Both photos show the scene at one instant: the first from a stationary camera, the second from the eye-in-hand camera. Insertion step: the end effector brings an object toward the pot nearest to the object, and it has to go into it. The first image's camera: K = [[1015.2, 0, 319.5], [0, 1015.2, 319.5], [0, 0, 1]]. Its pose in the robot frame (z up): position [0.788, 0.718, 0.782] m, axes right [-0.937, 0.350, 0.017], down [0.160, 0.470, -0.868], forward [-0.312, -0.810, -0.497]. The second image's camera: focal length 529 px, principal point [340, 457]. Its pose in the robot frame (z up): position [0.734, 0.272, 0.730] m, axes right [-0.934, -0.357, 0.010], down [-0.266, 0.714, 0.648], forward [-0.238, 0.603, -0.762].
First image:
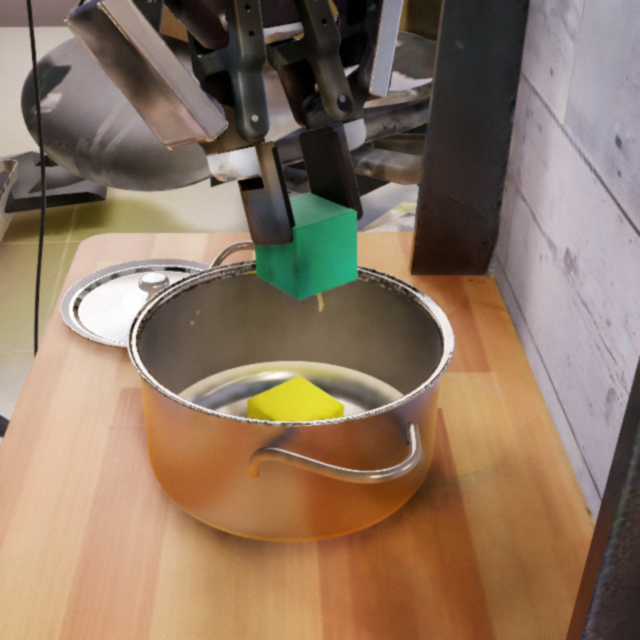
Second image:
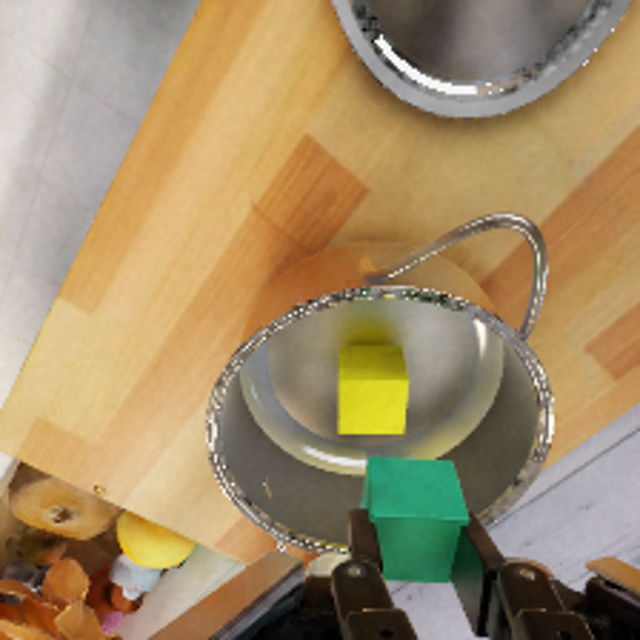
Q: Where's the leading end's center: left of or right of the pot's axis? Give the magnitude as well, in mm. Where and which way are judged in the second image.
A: 8 mm right
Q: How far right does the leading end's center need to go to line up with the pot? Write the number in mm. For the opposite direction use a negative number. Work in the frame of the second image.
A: -8
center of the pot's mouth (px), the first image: [291, 331]
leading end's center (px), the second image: [404, 490]
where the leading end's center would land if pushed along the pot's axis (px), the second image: [398, 451]
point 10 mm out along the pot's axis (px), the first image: [291, 309]
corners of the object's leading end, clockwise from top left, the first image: [255, 276], [314, 257], [358, 280], [298, 301]
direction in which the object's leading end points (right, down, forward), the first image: [0.03, 0.89, 0.46]
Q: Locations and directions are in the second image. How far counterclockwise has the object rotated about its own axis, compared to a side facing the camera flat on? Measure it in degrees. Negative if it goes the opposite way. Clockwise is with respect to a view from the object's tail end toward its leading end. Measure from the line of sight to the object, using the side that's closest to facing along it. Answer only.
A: -14.7
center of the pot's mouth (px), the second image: [378, 451]
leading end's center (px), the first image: [306, 278]
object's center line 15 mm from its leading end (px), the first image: [305, 243]
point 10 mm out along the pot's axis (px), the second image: [379, 468]
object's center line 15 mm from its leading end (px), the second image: [408, 520]
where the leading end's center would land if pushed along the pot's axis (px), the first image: [306, 325]
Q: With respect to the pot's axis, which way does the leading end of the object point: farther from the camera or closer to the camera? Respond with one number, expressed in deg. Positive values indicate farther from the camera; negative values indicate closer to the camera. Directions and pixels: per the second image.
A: 3.3
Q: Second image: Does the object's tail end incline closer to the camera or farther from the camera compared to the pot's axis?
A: closer
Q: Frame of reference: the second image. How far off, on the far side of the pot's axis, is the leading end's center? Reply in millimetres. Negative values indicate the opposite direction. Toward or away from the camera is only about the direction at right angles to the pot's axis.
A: 1
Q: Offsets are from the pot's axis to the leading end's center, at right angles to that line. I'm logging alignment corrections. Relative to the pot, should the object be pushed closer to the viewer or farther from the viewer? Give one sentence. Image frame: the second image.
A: It should be pushed closer to the viewer.
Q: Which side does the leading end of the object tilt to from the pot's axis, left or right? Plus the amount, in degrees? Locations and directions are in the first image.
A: 2.5° right
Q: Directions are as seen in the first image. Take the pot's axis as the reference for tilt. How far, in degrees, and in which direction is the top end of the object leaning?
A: 2.5° to the left
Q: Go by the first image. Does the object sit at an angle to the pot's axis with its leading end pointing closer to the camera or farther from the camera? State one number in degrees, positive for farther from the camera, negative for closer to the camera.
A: -2.2
